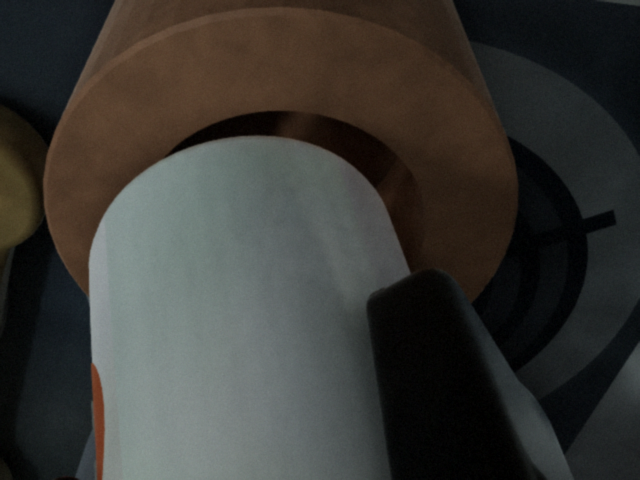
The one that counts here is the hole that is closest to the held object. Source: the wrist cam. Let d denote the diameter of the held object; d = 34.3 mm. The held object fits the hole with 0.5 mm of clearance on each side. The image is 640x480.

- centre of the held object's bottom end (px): (244, 252)
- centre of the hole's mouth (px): (284, 233)
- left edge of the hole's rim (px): (139, 226)
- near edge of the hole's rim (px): (292, 111)
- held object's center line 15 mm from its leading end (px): (263, 350)
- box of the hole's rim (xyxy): [140, 110, 425, 328]
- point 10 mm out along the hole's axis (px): (282, 291)
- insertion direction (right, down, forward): [-0.03, -0.66, 0.75]
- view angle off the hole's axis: 41°
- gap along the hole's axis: 5 mm
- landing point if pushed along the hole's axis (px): (246, 222)

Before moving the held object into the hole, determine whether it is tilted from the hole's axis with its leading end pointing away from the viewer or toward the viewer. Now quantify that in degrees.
away, 1°

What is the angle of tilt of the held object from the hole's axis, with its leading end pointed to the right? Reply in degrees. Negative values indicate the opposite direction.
-11

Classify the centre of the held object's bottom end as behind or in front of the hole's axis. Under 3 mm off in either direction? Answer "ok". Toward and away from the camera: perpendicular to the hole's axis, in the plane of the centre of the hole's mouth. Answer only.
ok

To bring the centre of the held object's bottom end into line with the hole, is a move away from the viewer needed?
yes
